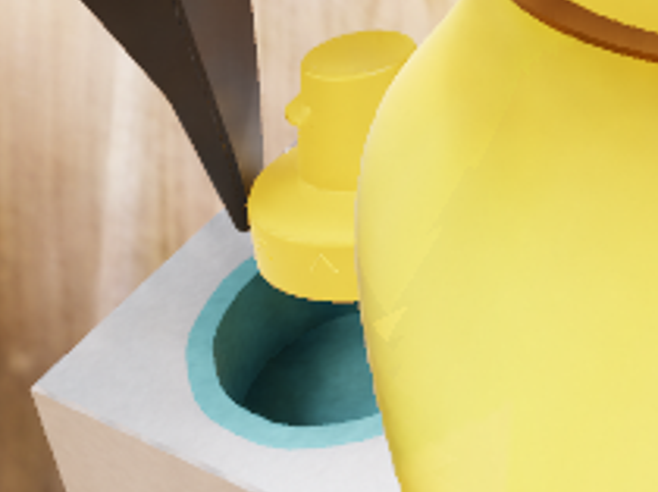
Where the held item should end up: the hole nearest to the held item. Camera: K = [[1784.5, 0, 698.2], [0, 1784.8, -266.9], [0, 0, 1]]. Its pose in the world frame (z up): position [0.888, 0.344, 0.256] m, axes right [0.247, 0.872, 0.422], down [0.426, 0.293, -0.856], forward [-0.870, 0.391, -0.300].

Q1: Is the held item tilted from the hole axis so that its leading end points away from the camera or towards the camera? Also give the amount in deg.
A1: Towards, 13°
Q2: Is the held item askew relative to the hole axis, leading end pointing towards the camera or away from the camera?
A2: Towards
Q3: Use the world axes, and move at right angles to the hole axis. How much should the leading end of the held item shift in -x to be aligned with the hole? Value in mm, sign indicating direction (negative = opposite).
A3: 2.2
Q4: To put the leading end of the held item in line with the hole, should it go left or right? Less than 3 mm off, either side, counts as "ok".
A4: Left
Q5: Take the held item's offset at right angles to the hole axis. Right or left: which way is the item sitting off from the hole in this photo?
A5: right
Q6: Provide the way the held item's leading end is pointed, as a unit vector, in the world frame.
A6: [0.22, 0.46, -0.86]
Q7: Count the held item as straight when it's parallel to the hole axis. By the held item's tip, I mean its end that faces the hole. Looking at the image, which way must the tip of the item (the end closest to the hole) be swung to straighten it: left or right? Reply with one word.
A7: right
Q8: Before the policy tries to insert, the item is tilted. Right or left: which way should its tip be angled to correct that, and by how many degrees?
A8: Right, 3 degrees
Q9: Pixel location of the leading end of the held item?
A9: (386, 230)
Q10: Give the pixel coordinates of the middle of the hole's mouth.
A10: (343, 322)
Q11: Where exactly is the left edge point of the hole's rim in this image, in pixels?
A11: (212, 361)
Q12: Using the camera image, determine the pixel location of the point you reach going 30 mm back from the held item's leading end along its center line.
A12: (358, 55)
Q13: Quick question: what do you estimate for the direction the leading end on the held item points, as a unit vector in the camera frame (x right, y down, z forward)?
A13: [0.10, 0.96, 0.25]
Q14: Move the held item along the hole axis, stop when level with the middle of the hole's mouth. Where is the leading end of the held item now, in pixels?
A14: (404, 317)
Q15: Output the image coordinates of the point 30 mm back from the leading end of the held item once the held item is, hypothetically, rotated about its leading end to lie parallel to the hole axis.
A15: (353, 79)
